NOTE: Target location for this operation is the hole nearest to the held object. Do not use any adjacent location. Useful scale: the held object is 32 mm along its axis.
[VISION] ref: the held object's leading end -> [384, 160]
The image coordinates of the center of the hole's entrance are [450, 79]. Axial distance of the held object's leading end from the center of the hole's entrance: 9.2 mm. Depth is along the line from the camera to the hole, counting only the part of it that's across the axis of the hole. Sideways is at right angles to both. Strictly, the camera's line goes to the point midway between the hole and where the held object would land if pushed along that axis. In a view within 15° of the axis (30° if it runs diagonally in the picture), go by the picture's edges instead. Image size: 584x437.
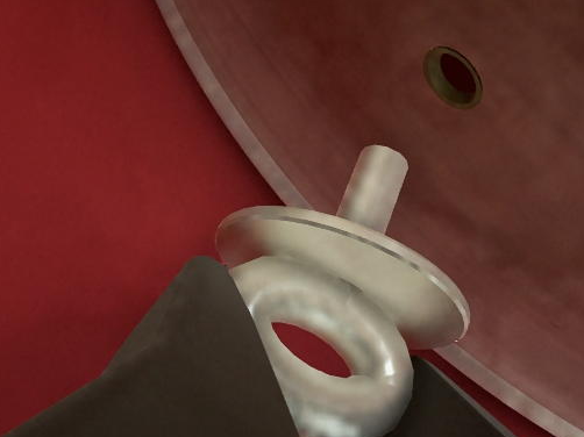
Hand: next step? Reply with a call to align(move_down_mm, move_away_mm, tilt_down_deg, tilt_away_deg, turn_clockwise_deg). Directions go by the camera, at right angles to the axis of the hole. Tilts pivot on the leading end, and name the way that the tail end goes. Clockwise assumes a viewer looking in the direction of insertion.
align(-2.0, -6.4, -24, 6, 0)
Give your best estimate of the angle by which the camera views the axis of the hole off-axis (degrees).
53 deg
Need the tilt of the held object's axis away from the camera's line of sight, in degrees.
59 deg
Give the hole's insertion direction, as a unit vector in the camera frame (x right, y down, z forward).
[0.71, -0.59, 0.38]
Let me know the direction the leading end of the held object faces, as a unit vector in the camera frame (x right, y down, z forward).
[0.36, -0.81, 0.45]
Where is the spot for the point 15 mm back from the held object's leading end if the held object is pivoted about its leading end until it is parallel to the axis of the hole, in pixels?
[289, 241]
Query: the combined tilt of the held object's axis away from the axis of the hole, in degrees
25 deg
